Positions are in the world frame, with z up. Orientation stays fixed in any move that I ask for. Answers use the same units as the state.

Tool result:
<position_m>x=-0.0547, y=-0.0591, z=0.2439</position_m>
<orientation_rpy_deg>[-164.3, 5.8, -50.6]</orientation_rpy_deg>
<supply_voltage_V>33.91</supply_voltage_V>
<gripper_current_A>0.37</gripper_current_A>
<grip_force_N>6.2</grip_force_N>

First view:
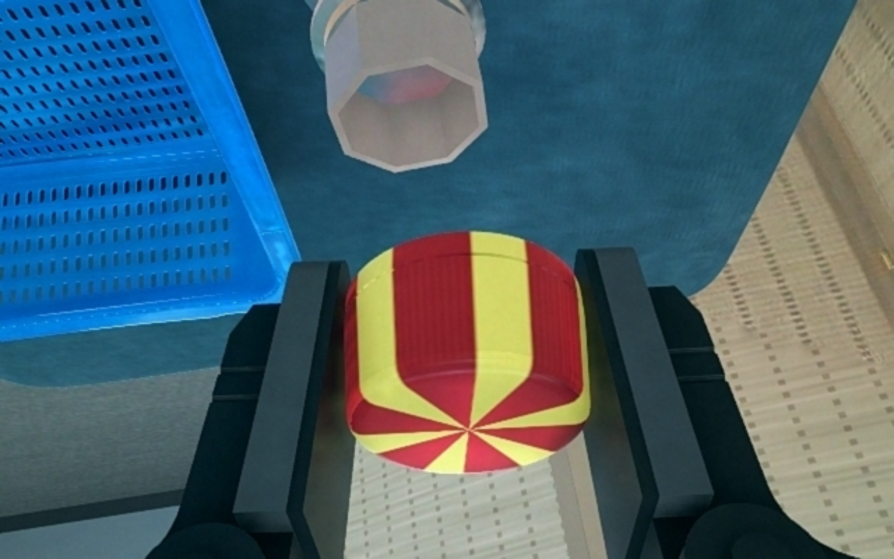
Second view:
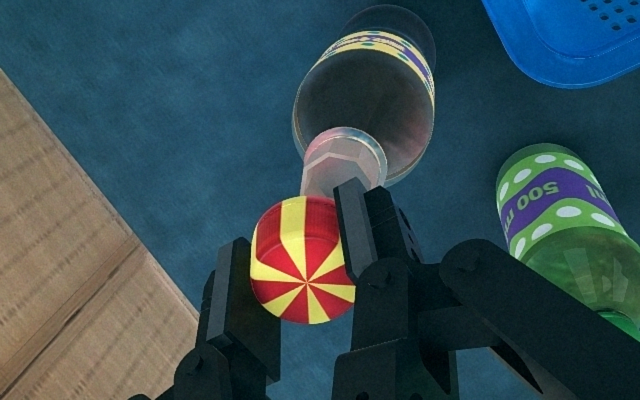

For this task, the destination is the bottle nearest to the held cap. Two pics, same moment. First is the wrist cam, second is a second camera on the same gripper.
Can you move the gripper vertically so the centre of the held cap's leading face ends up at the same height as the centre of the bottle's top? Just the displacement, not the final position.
x=0.0000, y=0.0000, z=-0.0351
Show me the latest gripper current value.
0.37 A
